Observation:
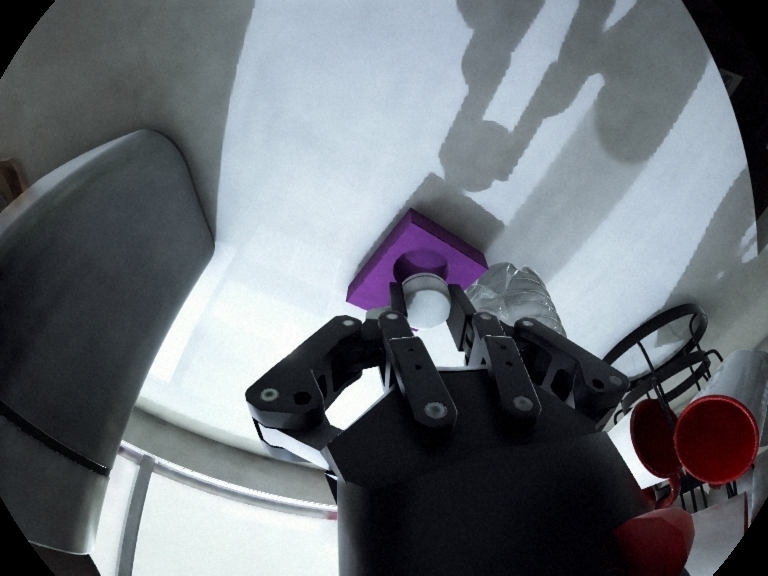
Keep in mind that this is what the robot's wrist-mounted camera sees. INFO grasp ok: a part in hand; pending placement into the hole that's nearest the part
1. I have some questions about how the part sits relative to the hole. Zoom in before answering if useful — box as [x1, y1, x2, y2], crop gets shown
[370, 230, 480, 340]
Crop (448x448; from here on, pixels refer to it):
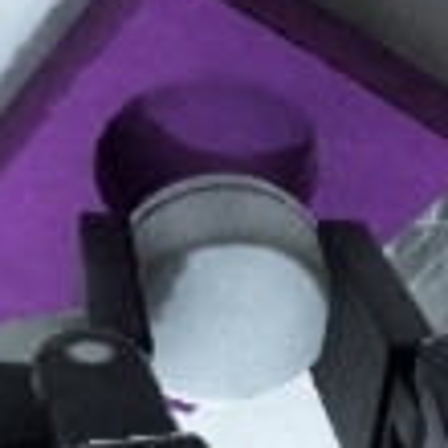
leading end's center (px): [216, 264]
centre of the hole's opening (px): [208, 167]
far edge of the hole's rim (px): [216, 248]
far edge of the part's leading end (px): [224, 347]
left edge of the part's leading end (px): [111, 277]
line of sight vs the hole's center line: 41°
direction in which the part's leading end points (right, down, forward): [0.00, -0.54, 0.84]
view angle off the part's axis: 35°
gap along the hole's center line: 21.8 mm
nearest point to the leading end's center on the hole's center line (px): [217, 267]
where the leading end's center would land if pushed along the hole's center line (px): [207, 165]

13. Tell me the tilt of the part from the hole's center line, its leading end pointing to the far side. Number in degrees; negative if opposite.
+11

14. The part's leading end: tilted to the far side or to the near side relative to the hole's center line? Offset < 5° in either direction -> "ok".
far side

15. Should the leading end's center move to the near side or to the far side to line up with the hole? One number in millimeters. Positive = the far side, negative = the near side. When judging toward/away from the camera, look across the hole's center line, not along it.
+0.5

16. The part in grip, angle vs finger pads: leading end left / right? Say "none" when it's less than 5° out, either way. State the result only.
none

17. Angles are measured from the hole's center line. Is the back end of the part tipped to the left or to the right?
right

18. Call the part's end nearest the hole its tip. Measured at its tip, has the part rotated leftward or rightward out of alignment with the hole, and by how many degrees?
Leftward, 3°
